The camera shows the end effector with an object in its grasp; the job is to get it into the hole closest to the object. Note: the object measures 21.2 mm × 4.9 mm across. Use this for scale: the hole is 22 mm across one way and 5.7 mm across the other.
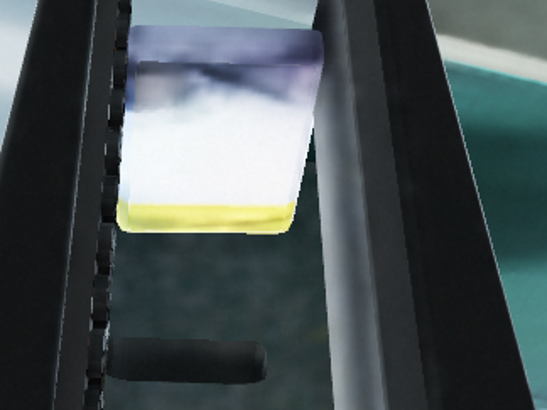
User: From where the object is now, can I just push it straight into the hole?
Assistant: Not yet. Shift the object 3.4 mm toward the viewer. Then slide it straight in.
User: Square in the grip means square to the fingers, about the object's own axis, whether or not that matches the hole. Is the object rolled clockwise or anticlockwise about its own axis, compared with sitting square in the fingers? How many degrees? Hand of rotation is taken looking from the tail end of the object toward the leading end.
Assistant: anticlockwise, 1°
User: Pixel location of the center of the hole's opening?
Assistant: (185, 360)
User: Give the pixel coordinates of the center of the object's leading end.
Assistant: (203, 220)
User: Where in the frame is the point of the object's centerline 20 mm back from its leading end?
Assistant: (216, 117)
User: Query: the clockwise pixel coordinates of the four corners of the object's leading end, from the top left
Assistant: (117, 202), (287, 204), (290, 238), (115, 237)
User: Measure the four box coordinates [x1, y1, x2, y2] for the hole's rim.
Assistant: [101, 336, 268, 384]
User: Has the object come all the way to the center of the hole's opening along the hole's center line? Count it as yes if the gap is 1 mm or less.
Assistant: no
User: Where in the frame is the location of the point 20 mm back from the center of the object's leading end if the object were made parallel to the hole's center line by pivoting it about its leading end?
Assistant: (219, 112)
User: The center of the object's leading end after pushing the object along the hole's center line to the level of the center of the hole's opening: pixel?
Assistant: (187, 335)
